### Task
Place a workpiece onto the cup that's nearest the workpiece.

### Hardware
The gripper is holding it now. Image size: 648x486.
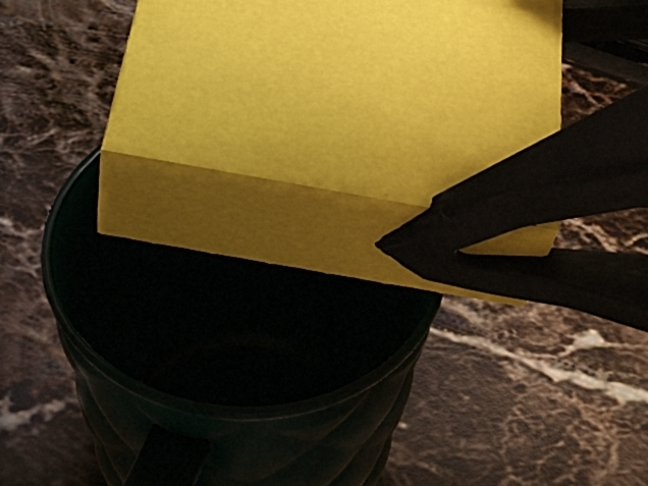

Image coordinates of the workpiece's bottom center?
(329, 142)

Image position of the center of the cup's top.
(245, 245)

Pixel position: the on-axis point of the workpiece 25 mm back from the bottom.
(348, 62)

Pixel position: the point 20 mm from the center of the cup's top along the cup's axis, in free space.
(245, 184)

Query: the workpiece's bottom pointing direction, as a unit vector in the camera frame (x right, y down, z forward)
[-0.15, 0.59, 0.80]

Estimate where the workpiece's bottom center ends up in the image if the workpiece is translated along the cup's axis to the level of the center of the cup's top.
(324, 212)

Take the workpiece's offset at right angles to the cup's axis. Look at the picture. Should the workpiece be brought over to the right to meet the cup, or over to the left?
left

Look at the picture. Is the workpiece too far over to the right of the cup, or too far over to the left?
right

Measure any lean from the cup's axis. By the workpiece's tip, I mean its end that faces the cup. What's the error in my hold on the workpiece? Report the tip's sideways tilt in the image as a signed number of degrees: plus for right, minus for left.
-6°

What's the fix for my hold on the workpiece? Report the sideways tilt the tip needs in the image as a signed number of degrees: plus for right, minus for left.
6°

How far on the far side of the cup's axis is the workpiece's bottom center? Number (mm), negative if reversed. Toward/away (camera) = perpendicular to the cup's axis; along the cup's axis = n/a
10.1

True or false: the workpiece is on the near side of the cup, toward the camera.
False

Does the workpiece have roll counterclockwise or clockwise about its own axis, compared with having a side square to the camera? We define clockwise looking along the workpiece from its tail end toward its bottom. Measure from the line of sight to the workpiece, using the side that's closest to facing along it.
counterclockwise

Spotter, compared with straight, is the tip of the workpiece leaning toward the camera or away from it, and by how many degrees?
Away from the camera, 3°
